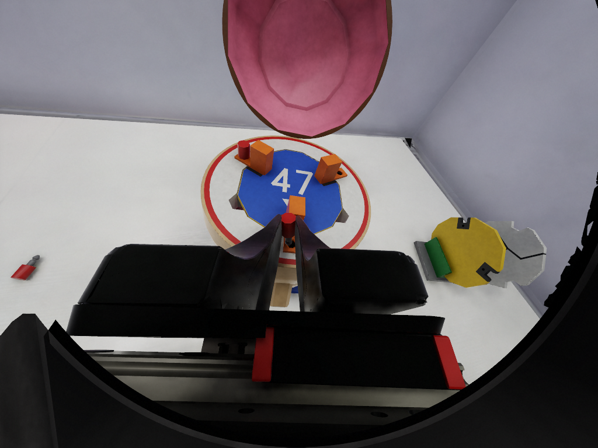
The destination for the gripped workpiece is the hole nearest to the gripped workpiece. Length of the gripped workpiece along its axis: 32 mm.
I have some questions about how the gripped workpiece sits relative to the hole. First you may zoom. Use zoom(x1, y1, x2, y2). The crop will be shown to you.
zoom(240, 200, 340, 300)
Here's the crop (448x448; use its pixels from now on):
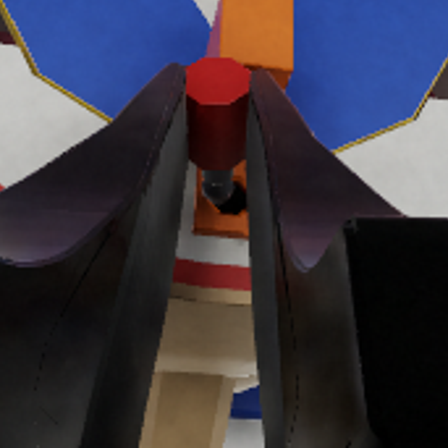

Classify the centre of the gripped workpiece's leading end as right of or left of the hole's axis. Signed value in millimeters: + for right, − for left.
-1.9

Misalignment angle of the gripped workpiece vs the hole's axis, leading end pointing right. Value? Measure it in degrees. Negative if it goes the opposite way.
14

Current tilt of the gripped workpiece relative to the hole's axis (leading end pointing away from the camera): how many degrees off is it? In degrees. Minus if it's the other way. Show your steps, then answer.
Leading end at [218, 201]
30 mm back along its center line: [216, 85]
If it were straight, that would be at [246, 121]
The difference has a component of 27.2 px farther from the camera
At about 4.95 px/mm, that's 27.2 / 4.95 = 5.5 mm
Its tail end leans asin(5.5 / 30) = 11° that way, so its leading end points closer to the camera
Final answer: -11

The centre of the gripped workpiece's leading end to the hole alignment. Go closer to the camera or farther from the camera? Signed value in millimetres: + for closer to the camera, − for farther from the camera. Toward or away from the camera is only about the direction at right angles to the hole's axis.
-4.0

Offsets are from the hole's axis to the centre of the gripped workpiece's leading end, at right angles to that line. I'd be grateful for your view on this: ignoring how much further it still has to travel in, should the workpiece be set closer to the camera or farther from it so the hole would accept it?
farther
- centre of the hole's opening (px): [230, 195]
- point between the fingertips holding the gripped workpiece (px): [216, 59]
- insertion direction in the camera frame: [-0.20, 0.53, 0.82]
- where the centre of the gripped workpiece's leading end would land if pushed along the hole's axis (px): [215, 208]
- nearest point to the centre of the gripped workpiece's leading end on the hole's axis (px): [233, 187]
